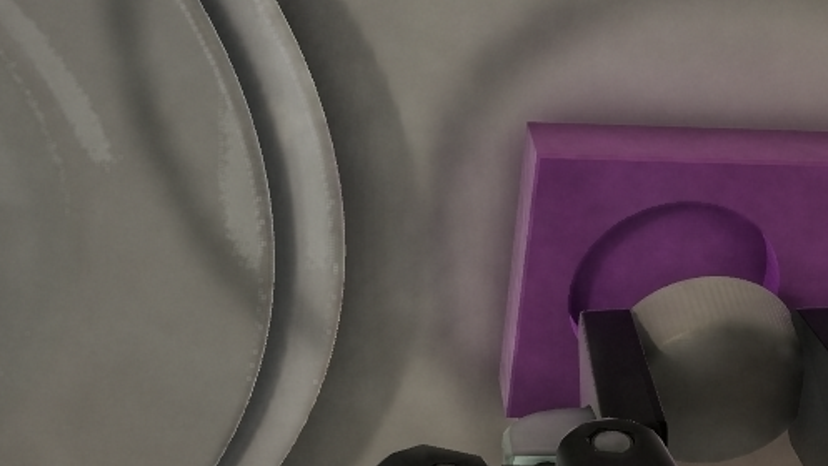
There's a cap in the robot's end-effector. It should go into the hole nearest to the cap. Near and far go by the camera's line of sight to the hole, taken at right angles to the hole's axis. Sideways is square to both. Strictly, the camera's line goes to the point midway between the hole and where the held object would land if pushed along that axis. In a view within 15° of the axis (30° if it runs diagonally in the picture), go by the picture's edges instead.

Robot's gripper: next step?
Swing the cap's tail end 3° right and 3° towards the camera, pivoting on its leading end. Move the cap 2.0 mm towards the camera. Then push it straight in.
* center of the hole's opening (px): (673, 294)
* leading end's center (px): (700, 352)
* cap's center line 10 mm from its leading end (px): (716, 397)
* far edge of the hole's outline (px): (707, 370)
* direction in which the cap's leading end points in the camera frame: [-0.04, -0.53, 0.84]
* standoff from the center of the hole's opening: 13.2 mm
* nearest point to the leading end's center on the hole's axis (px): (695, 343)
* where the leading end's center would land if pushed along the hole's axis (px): (678, 303)
